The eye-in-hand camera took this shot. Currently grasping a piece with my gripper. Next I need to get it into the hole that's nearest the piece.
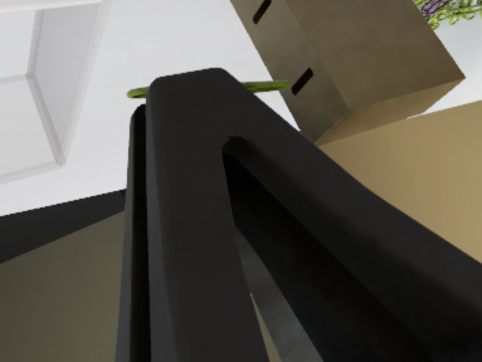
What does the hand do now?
Swing the piece's back end 8° toward the bottom of the picture and 3° to the near side, pivoting on its leading end. Twist it 22° counterclockwise, as seen from its back end. Then guide it straight in.

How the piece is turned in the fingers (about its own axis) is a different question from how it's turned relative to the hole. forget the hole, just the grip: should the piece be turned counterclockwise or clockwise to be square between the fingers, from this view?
counterclockwise

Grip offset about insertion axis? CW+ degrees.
+21°

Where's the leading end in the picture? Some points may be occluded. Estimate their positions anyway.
(286, 85)

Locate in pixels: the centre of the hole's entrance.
(301, 81)

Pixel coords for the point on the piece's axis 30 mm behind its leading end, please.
(141, 93)

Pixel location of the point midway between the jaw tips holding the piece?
(175, 89)

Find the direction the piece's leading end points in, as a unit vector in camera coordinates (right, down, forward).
[0.82, -0.02, 0.57]

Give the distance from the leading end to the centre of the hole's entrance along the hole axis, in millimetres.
4 mm

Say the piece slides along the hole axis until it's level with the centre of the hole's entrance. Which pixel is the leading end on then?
(302, 82)
